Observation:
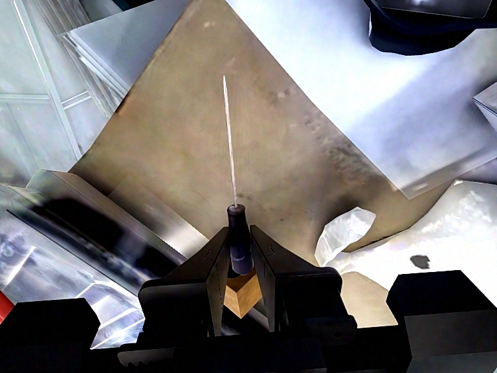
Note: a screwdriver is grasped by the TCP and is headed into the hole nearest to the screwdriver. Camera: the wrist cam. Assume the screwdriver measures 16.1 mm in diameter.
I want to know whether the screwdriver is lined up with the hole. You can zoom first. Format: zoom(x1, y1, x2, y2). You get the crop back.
zoom(160, 170, 320, 330)
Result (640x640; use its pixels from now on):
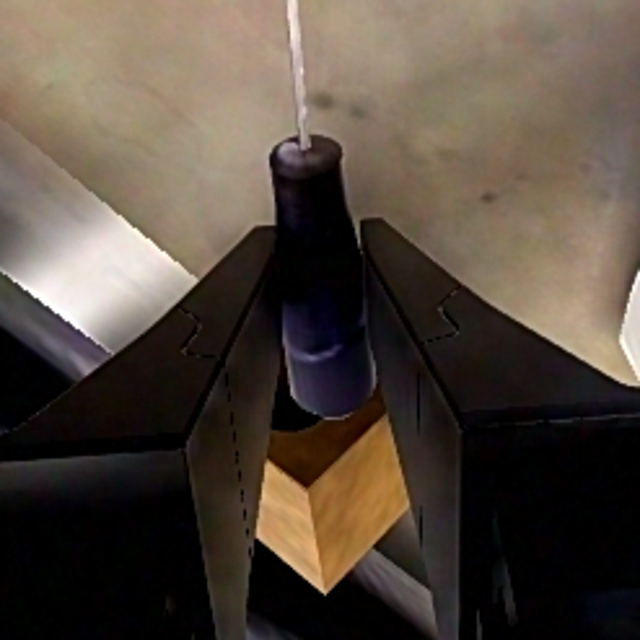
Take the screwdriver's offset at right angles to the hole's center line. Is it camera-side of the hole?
Yes.
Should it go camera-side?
No.
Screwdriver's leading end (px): (335, 399)
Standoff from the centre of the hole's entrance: 18.5 mm
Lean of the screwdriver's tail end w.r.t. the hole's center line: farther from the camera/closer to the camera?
Farther
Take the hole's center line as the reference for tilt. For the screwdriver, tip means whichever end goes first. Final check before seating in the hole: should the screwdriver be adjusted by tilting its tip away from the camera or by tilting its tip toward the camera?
It should be adjusted by tilting its tip 2° away from the camera.
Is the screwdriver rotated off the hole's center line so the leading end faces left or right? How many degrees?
Left, 1 degree
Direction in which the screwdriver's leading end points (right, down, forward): [0.07, 0.85, 0.52]
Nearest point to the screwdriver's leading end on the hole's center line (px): (281, 335)
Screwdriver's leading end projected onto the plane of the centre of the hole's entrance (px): (344, 463)
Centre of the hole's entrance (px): (292, 397)
